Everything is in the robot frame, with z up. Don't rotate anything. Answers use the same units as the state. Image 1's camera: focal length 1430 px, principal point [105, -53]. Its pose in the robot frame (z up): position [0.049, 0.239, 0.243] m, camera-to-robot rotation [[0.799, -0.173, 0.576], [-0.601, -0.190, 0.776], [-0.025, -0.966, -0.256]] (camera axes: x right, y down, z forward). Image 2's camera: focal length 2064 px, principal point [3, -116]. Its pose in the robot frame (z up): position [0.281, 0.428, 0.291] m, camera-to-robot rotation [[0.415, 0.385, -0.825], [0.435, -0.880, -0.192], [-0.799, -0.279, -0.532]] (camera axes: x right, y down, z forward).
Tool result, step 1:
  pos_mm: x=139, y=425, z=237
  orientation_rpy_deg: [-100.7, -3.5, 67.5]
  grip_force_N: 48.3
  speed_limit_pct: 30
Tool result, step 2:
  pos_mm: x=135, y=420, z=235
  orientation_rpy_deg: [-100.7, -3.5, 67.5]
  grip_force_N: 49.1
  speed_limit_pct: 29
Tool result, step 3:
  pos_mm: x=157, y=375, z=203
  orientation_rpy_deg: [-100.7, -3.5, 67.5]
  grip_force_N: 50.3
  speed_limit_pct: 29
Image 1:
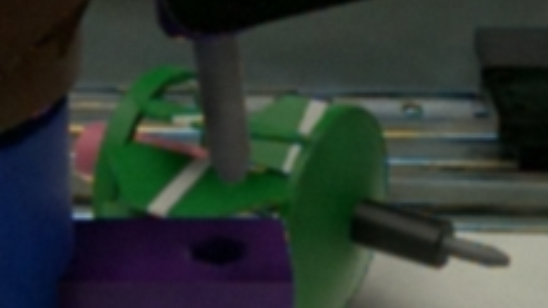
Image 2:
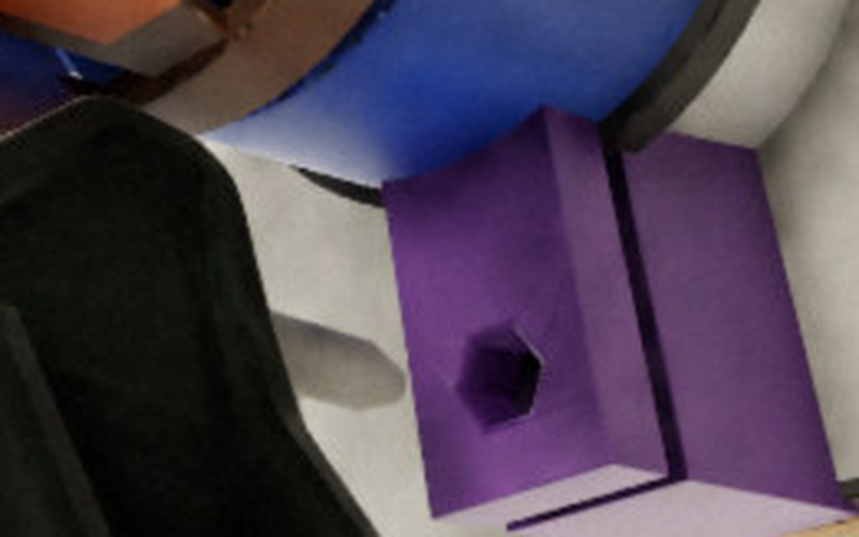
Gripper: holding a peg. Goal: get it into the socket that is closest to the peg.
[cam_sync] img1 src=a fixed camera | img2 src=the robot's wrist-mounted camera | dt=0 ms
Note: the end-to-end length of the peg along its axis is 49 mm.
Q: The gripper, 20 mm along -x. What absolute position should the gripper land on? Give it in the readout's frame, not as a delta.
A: x=137, y=375, z=203
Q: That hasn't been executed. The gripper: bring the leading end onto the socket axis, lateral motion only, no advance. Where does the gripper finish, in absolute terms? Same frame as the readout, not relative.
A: x=156, y=378, z=203
